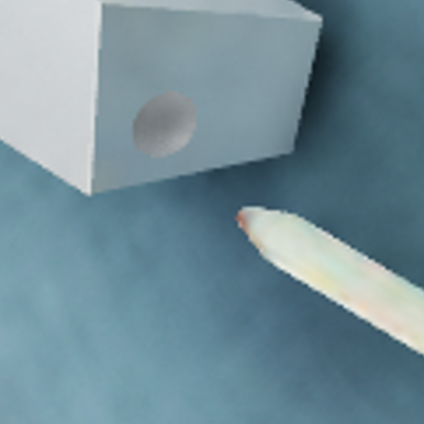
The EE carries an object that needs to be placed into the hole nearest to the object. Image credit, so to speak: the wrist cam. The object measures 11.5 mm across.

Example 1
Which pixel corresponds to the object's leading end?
[243, 213]
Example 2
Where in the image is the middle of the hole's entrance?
[166, 125]
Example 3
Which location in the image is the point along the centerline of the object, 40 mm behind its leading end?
[393, 304]
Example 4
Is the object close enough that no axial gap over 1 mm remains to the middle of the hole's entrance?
no
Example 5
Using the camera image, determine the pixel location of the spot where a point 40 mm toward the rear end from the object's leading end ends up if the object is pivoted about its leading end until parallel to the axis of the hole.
[391, 305]
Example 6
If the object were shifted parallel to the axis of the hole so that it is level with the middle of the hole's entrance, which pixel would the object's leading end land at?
[169, 167]
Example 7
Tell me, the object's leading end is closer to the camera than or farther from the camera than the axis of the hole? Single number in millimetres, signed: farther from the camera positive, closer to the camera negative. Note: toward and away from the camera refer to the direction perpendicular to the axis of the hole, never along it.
8
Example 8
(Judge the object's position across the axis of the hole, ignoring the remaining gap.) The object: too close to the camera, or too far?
Too far
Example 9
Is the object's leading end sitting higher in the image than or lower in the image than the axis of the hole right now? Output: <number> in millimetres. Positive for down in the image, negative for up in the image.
8
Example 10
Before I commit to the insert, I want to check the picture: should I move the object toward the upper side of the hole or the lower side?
Move it toward the upper side in the picture.
